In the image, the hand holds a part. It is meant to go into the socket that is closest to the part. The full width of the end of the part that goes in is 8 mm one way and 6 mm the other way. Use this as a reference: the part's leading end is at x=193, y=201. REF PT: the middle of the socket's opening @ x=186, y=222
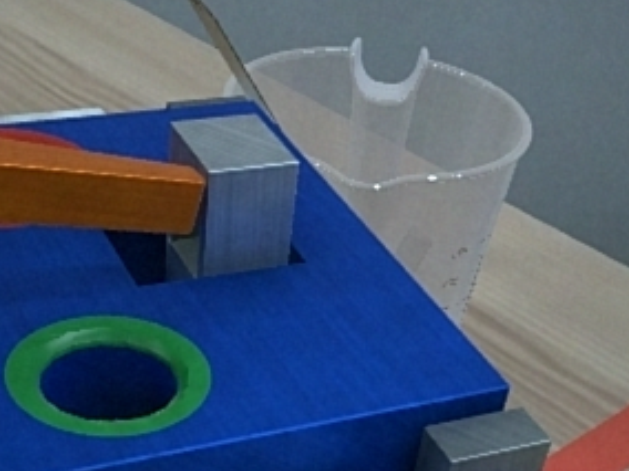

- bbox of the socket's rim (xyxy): [174, 171, 200, 273]
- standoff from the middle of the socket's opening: 1.8 mm
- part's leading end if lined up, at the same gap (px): x=175, y=224
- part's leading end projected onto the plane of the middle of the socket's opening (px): x=205, y=199
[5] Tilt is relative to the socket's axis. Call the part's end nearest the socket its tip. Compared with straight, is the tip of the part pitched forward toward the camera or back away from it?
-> The tip is pitched back away from the camera.
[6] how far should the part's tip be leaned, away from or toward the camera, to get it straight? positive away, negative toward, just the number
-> -12°
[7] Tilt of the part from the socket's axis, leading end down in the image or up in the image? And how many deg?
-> 9° down
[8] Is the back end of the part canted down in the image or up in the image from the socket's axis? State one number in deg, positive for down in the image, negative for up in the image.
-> -9
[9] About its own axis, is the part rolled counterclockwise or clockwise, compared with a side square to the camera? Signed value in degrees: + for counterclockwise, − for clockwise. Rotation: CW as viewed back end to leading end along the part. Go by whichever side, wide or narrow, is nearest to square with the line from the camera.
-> -24
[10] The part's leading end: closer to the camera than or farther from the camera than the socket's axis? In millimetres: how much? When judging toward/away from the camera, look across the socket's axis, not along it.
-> 9.5 mm closer
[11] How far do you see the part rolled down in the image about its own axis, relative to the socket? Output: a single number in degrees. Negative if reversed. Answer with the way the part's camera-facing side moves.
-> -1
